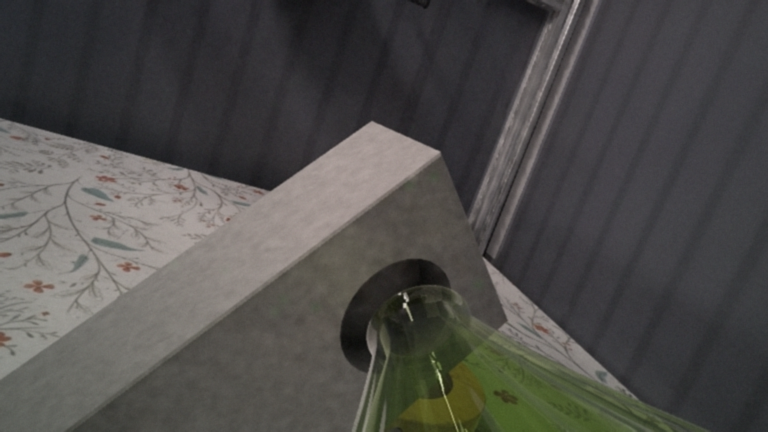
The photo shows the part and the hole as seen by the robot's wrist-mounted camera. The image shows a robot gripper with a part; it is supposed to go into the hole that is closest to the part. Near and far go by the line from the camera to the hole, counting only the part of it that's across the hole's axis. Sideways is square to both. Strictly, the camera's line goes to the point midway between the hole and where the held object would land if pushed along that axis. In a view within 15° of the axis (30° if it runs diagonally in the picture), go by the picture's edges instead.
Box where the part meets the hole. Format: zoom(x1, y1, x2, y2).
zoom(250, 122, 560, 432)
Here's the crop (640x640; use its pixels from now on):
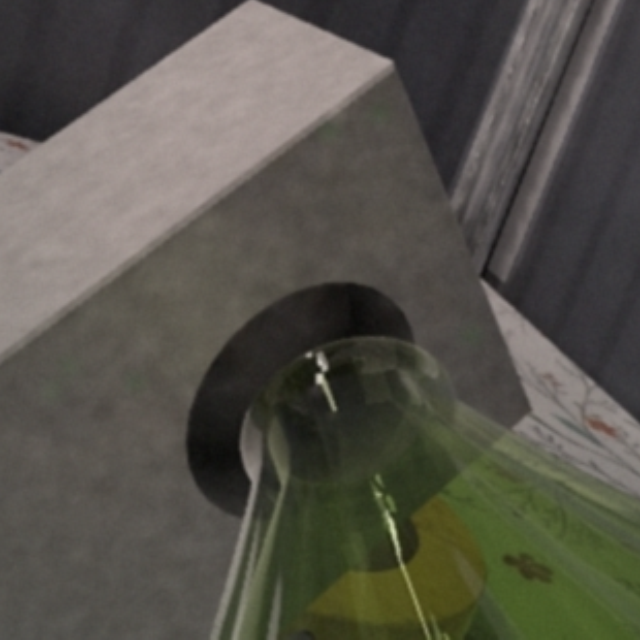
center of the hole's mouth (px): (307, 404)
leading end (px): (346, 419)
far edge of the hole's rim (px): (371, 464)
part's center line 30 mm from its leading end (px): (419, 595)
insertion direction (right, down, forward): [-0.50, -0.36, 0.79]
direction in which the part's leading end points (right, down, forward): [-0.23, -0.50, 0.83]
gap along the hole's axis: 13.5 mm
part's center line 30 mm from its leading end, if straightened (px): (489, 553)
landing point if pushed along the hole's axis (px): (295, 372)
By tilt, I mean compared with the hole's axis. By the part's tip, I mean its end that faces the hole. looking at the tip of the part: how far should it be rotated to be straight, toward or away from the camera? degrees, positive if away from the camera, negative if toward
-5°
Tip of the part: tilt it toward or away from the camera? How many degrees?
Toward, 5°
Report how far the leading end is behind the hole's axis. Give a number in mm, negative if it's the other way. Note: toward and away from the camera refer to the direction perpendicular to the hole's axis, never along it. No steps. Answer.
-6.5
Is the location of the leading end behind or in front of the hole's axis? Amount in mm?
in front, 6.5 mm
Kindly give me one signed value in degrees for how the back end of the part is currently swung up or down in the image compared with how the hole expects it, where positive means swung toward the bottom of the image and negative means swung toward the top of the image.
+18°
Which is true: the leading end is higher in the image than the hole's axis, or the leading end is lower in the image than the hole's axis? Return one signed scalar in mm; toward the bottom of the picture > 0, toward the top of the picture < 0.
-2.3
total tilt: 18 degrees
